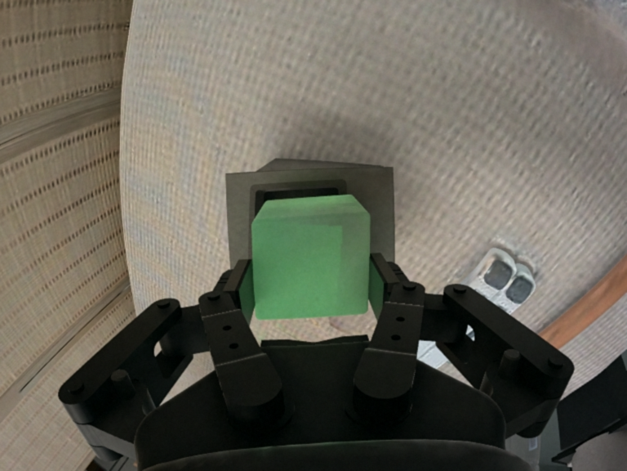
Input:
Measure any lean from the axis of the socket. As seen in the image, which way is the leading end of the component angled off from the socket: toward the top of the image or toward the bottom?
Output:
top
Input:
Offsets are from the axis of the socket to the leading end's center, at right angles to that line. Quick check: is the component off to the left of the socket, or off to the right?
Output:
It's off to the right.
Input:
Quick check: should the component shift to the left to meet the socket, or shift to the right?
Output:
It should shift to the left.
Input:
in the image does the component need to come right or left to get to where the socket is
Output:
left
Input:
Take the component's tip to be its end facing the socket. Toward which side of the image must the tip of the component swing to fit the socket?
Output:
Right
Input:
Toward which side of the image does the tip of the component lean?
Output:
Left
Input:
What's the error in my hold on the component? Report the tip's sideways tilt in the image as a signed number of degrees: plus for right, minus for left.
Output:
-4°
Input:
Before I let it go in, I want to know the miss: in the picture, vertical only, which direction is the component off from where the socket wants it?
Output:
Down
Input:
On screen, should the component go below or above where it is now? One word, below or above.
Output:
above
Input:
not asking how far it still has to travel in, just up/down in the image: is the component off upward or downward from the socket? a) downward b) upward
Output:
a
